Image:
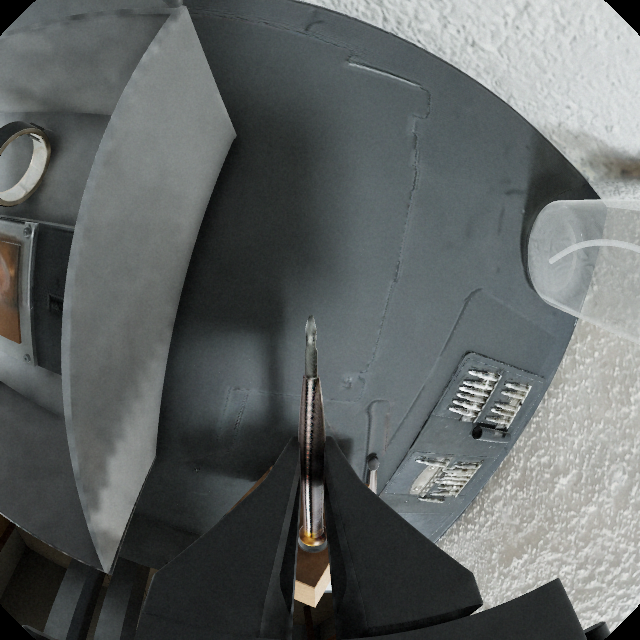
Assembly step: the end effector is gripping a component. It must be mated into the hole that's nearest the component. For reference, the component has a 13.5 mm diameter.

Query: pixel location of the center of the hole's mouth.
(313, 539)
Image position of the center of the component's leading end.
(313, 536)
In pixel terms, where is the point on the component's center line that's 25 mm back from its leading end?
(313, 506)
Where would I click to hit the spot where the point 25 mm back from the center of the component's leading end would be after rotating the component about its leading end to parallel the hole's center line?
(313, 506)
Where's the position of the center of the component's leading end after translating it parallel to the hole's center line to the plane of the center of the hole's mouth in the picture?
(313, 542)
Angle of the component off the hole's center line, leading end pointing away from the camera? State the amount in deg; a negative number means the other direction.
-1
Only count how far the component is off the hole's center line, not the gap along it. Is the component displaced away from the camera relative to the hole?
No
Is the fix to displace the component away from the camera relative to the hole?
Yes
